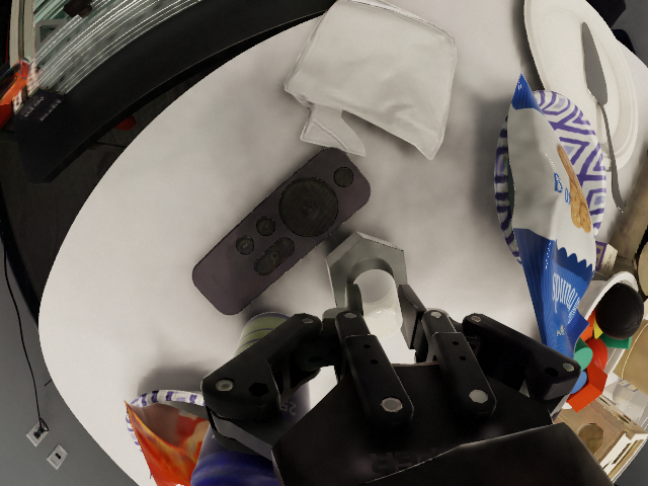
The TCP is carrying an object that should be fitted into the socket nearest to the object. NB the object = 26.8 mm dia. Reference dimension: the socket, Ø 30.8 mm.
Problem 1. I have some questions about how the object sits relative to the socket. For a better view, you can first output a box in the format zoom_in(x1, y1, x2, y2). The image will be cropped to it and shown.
zoom_in(330, 240, 440, 350)
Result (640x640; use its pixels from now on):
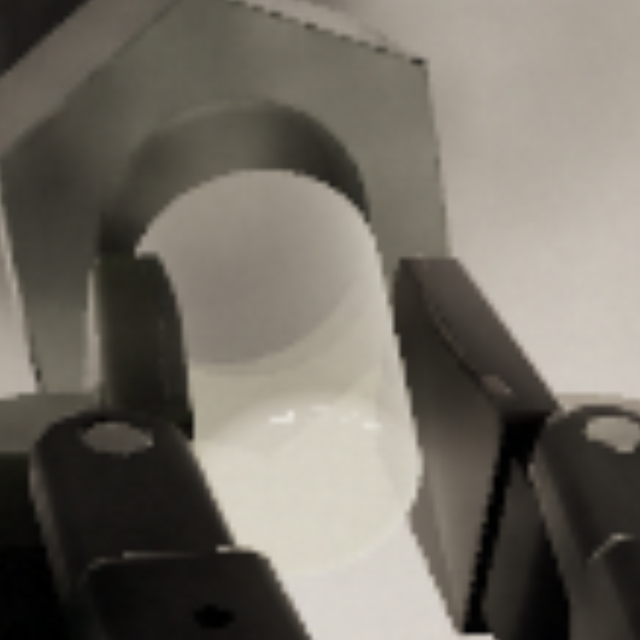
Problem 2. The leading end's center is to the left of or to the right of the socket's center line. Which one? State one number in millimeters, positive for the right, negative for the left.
0.8
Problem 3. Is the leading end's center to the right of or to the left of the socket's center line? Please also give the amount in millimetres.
right, 0.8 mm
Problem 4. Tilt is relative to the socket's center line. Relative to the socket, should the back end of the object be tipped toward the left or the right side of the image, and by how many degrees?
Toward the right side, 5 degrees
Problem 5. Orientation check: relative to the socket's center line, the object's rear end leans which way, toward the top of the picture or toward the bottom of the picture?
down
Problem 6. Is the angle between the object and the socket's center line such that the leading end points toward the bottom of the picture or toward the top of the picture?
up
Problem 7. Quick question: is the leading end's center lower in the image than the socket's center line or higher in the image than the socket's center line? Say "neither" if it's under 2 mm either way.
lower
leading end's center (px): (254, 277)
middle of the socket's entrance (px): (235, 234)
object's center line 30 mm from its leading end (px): (294, 456)
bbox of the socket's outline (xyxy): [97, 98, 368, 364]
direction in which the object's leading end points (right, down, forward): [0.02, -0.42, 0.91]
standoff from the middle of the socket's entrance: 6.2 mm
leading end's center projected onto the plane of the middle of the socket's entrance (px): (241, 258)
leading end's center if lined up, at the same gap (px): (248, 252)
